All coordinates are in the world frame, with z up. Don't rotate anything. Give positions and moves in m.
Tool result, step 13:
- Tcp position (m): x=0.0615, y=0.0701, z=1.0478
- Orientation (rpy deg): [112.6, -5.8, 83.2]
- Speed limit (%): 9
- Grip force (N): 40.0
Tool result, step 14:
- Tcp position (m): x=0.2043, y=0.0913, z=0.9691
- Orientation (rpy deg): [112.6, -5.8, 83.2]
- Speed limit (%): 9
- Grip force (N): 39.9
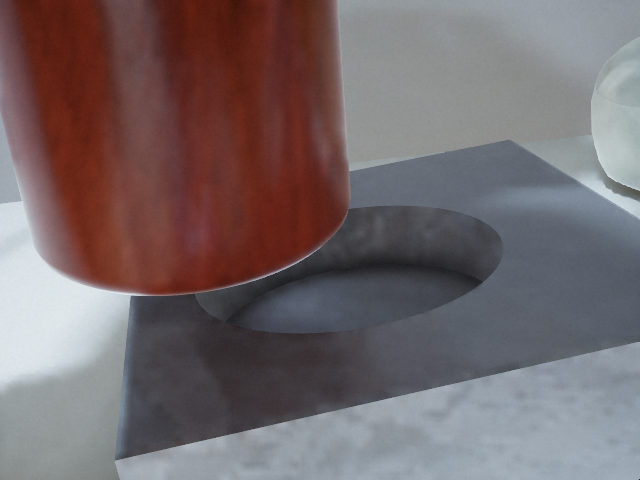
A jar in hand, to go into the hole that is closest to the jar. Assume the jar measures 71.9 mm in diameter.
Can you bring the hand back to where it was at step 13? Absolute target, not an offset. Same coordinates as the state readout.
x=0.0615, y=0.0701, z=1.0478

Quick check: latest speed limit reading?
9%
